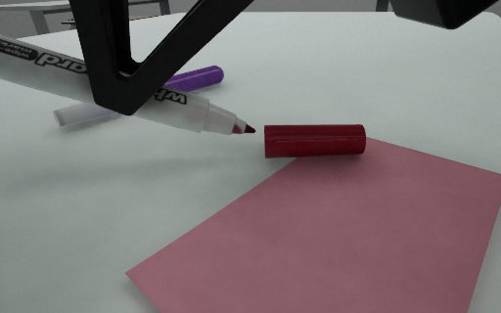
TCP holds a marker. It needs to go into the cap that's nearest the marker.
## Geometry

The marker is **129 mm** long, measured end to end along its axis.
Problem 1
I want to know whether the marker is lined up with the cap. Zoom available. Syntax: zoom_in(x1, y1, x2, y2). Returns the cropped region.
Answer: zoom_in(200, 60, 300, 160)
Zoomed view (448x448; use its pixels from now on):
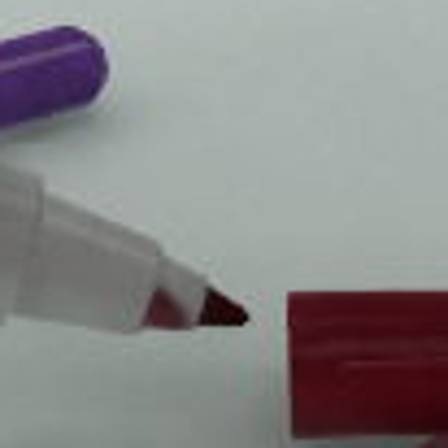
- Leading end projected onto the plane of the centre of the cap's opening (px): [288, 319]
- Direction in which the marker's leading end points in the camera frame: [0.93, 0.25, 0.27]
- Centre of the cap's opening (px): [289, 366]
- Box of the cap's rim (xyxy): [287, 300, 291, 432]
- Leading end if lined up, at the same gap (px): [251, 367]
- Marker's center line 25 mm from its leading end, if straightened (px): [18, 326]
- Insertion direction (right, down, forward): [1.00, -0.02, -0.06]
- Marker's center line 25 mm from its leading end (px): [23, 253]
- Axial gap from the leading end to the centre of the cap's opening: 4 mm
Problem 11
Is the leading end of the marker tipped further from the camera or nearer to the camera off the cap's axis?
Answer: Further
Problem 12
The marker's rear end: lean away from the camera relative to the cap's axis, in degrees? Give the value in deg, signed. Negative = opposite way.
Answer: -18
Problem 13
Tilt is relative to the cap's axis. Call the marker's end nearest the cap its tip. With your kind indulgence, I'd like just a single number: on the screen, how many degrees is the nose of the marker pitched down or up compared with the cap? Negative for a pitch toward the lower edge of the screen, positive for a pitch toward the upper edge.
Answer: -17°
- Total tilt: 25°
